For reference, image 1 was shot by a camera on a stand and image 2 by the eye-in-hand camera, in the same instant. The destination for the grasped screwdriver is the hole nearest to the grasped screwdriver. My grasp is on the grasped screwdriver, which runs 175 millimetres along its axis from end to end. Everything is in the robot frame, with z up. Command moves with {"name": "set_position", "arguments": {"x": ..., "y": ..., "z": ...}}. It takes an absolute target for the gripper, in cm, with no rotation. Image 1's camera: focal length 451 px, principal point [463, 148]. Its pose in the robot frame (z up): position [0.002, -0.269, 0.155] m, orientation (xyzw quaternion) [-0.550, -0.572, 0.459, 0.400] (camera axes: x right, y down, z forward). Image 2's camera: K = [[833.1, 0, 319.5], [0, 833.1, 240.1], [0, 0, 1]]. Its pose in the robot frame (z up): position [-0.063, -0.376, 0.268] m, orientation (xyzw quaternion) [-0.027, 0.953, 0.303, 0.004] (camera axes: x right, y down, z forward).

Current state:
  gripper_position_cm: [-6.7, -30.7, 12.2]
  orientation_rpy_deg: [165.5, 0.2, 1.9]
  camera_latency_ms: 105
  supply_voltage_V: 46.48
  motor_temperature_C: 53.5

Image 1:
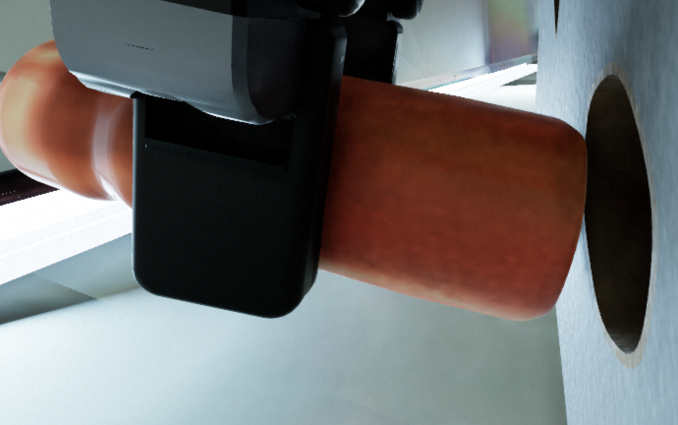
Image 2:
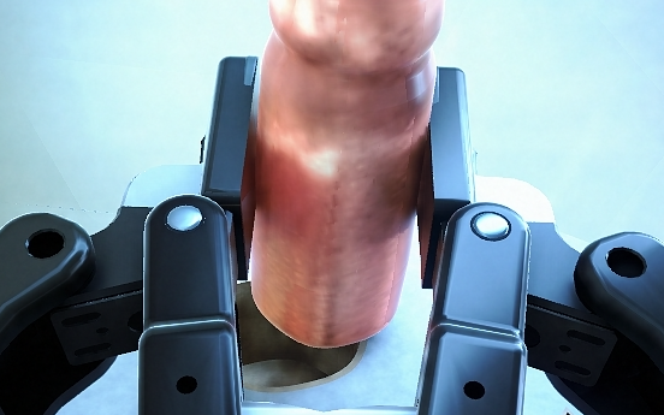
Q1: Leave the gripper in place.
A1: {"name": "set_position", "arguments": {"x": -6.7, "y": -30.7, "z": 12.2}}

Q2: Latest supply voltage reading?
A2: 46.48 V
